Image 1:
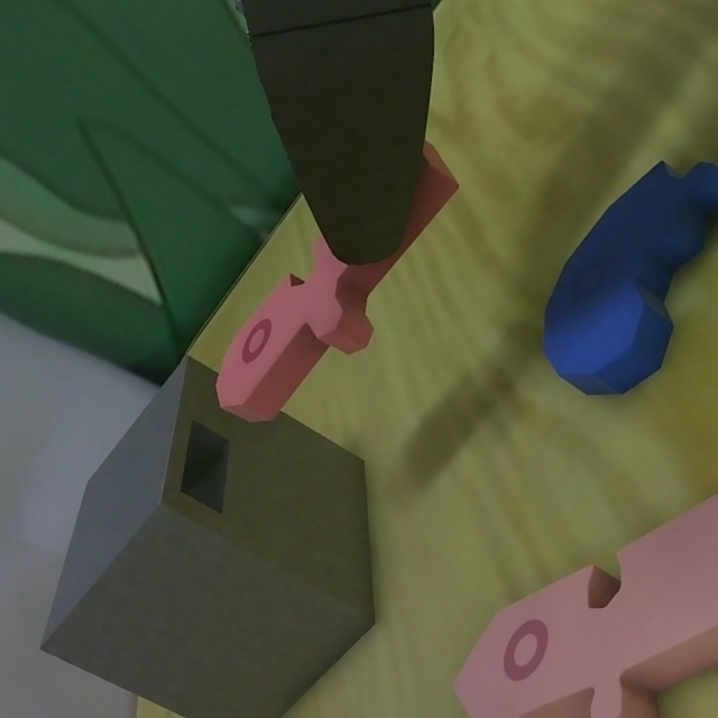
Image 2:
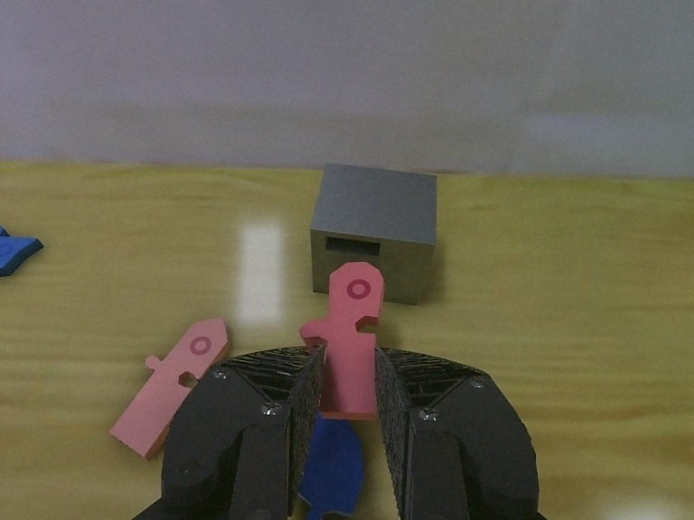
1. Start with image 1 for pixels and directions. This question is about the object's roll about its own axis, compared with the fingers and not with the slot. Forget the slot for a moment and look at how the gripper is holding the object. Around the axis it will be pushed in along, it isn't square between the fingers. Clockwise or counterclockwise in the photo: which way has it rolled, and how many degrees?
counterclockwise, 8.1 degrees
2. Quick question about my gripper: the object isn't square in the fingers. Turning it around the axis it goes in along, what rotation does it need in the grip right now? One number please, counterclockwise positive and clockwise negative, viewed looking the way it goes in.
-8.1°
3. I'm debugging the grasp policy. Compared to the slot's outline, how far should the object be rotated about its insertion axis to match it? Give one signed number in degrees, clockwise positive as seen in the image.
9.1°
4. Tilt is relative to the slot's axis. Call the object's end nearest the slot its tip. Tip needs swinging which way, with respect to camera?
Away from the camera.
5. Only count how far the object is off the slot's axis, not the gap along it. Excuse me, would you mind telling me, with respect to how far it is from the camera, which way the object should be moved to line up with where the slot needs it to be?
Nearer the camera
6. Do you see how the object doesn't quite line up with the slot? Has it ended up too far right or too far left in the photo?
It's ended up too far left.
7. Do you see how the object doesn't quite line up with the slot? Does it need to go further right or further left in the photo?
It needs to go further right.
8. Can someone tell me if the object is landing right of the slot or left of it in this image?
It's landing left of it.
